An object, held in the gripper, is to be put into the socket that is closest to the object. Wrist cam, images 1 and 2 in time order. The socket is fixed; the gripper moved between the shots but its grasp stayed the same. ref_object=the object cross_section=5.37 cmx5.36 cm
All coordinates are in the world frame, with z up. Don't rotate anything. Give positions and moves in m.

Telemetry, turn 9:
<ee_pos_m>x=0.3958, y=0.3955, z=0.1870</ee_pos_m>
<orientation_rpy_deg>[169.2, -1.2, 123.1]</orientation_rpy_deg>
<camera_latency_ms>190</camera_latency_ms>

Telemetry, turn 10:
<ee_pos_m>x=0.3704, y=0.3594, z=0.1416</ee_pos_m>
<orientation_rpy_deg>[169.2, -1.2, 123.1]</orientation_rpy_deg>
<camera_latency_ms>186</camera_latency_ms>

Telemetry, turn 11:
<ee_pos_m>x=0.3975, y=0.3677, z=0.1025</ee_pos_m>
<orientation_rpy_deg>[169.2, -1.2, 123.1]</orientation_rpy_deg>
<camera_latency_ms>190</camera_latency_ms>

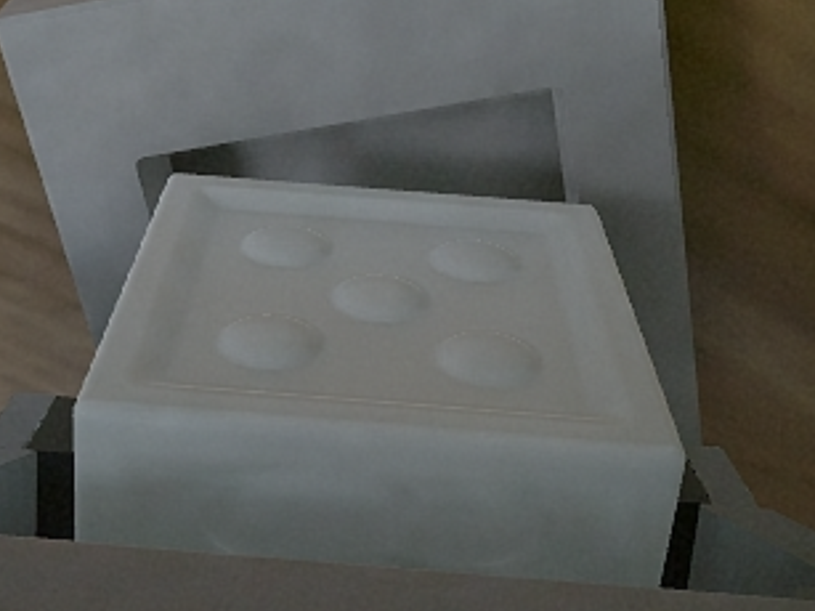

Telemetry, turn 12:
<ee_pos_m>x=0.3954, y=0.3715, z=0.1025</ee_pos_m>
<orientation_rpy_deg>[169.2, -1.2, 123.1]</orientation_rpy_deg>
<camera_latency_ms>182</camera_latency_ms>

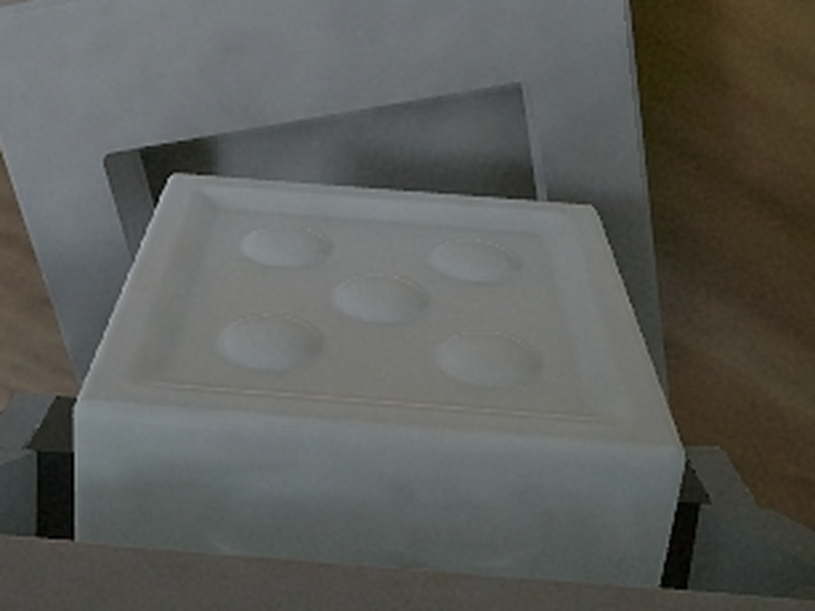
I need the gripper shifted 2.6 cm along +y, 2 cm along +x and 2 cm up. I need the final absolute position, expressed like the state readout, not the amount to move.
x=0.4154, y=0.3975, z=0.1225
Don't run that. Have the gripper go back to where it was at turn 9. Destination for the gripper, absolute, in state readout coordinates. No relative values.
x=0.3958, y=0.3955, z=0.1870
